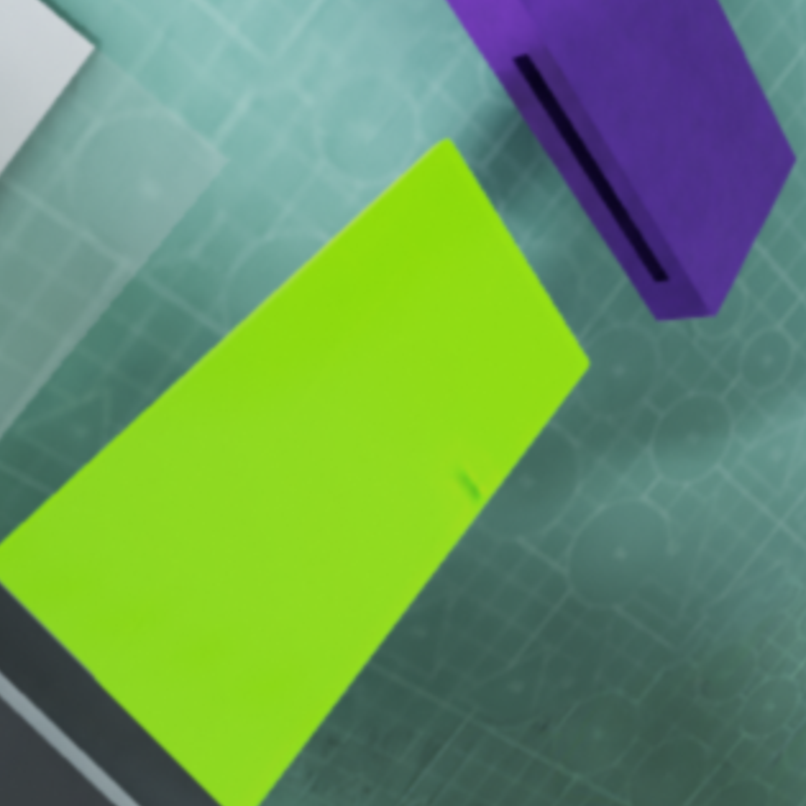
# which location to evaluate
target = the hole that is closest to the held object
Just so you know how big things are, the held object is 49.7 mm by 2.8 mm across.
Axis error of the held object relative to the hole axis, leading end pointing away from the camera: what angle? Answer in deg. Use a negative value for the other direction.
+10.2
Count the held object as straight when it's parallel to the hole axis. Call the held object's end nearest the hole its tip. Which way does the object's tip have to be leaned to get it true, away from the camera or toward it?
Toward
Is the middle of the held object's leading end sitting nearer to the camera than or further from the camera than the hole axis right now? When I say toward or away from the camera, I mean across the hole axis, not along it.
further
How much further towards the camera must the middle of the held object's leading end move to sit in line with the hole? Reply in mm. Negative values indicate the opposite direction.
+16
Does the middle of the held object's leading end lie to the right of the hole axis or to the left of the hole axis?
left
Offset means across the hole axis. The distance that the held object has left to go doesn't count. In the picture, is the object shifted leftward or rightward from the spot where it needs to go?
It's shifted leftward.
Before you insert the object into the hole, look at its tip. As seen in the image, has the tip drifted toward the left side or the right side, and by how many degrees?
The right side, 6.7 degrees
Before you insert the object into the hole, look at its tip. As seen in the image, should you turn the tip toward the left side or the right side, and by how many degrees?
The left side, 6.7 degrees
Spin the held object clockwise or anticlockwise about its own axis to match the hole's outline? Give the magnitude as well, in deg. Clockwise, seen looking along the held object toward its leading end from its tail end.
6.4° clockwise
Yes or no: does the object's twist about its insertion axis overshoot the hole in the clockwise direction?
No
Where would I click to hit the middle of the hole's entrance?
(596, 176)
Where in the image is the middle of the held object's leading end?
(518, 257)
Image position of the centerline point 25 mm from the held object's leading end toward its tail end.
(447, 336)
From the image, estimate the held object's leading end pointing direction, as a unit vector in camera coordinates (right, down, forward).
[0.51, -0.66, 0.55]
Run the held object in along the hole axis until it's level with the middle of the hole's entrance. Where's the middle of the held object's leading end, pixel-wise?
(546, 213)
